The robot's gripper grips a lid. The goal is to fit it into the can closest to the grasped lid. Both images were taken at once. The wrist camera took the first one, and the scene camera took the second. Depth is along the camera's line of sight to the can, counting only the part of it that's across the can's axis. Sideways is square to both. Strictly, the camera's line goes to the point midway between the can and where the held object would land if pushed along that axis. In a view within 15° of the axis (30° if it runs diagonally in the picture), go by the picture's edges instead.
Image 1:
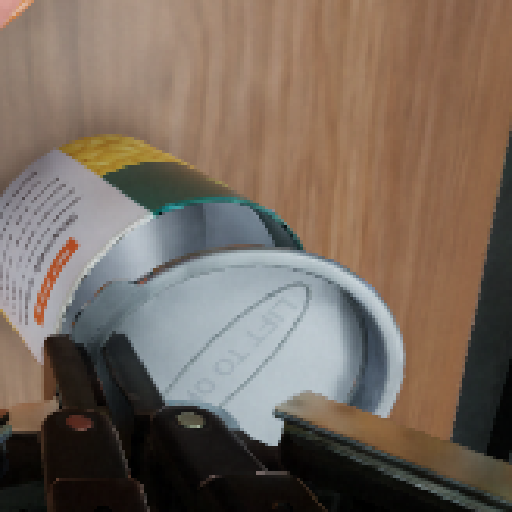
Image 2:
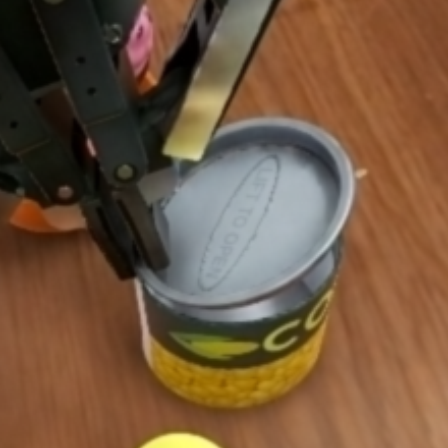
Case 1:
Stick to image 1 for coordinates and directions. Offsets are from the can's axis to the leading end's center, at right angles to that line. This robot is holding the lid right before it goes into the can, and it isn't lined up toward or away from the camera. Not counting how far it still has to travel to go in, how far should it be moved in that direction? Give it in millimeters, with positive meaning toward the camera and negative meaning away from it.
+3.2 mm

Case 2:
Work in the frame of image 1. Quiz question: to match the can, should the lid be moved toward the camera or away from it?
Toward it

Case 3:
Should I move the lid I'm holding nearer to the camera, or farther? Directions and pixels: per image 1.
I should move it nearer.

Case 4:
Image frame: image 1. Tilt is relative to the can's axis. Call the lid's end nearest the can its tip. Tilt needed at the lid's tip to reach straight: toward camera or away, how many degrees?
Toward, 11.1°

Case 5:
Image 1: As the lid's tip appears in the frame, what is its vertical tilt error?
Tip tilted up

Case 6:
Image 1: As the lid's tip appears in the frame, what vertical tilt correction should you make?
Tip tilted down
